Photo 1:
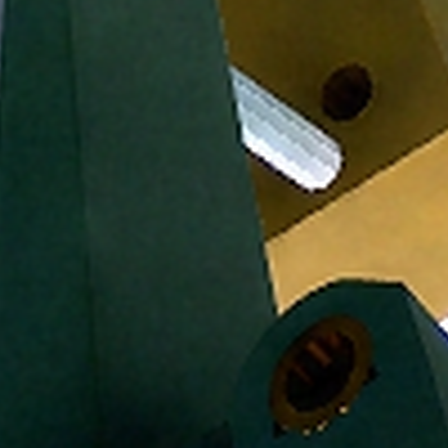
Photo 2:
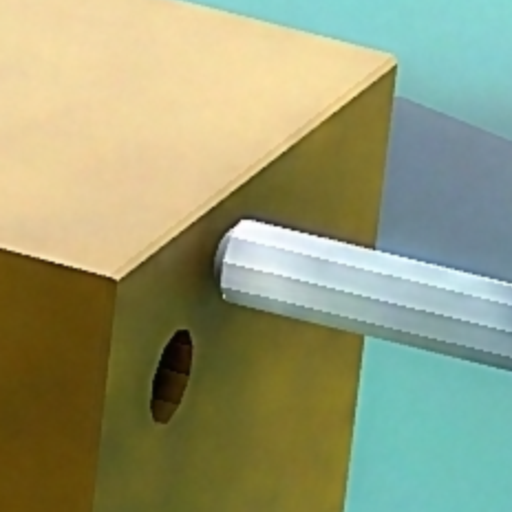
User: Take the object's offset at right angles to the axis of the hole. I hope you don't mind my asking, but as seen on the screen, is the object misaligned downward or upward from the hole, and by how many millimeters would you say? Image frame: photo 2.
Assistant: Upward, 8.3 mm

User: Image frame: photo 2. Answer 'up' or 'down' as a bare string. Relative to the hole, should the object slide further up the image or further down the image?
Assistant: down

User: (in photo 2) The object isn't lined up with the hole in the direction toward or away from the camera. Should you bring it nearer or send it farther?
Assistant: Nearer

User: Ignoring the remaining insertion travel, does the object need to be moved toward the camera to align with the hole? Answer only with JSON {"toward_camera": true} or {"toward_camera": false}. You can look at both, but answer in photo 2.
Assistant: {"toward_camera": true}
